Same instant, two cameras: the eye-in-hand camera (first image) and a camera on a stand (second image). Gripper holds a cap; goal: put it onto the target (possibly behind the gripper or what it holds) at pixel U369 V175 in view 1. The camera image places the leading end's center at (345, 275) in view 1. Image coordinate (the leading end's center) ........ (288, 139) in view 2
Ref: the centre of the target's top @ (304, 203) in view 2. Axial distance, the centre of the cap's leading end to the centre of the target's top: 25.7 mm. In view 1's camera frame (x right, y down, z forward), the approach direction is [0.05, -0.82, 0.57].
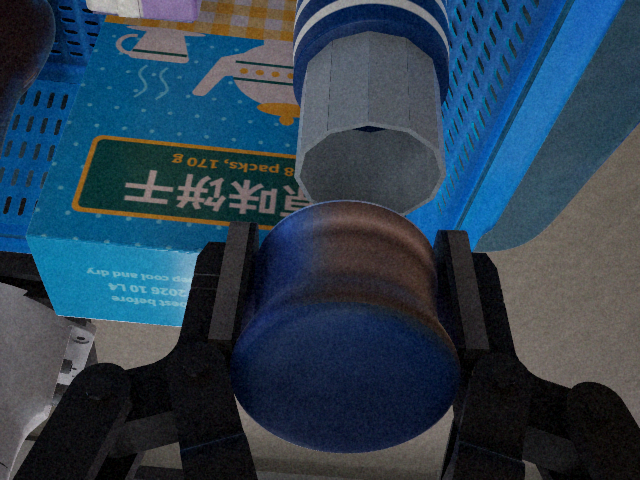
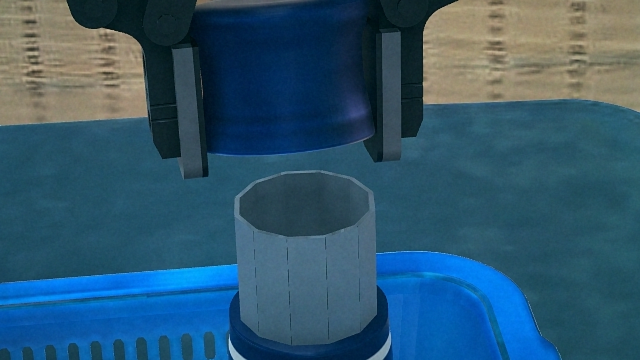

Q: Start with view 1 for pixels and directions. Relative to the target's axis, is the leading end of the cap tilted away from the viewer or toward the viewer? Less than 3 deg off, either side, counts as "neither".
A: away

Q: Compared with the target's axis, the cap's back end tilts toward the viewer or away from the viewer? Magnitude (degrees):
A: 18 deg toward

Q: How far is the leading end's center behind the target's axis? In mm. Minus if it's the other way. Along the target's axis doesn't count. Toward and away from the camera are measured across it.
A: 9.5

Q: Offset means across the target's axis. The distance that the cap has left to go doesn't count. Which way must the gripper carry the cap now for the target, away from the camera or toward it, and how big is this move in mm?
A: Toward the camera, 9.5 mm.

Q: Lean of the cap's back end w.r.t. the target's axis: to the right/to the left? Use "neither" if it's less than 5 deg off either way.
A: neither

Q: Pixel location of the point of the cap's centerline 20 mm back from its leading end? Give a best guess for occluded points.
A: (344, 330)

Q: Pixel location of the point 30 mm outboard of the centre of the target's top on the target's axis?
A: (369, 270)

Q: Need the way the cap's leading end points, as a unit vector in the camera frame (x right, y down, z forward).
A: [0.04, -0.60, 0.80]

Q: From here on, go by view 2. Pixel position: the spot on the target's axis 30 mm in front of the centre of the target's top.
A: (300, 107)

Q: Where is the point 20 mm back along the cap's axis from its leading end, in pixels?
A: (281, 66)

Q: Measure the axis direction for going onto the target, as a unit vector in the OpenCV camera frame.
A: [0.03, 0.88, 0.47]

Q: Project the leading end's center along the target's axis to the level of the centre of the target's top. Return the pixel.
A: (292, 222)

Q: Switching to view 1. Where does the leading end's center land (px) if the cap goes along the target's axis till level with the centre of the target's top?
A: (348, 197)
